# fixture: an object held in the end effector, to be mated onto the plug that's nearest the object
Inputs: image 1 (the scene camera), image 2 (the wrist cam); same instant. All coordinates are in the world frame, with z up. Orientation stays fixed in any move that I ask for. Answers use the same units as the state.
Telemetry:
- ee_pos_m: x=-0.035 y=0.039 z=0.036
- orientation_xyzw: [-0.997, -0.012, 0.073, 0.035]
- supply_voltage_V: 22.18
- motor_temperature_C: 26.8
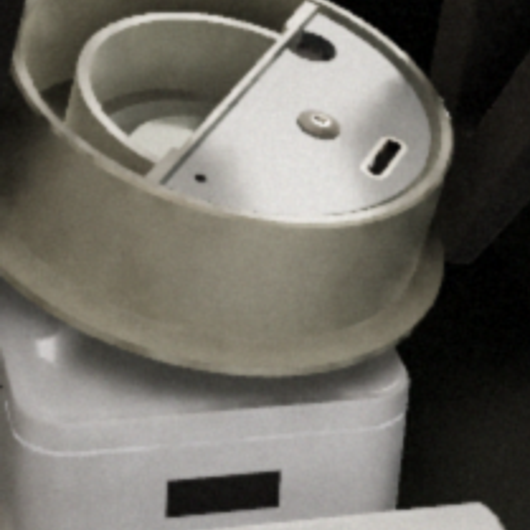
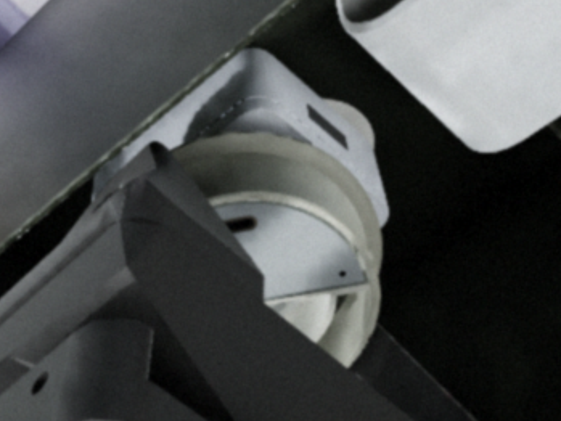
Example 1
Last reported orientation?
[-0.997, -0.012, 0.073, 0.035]
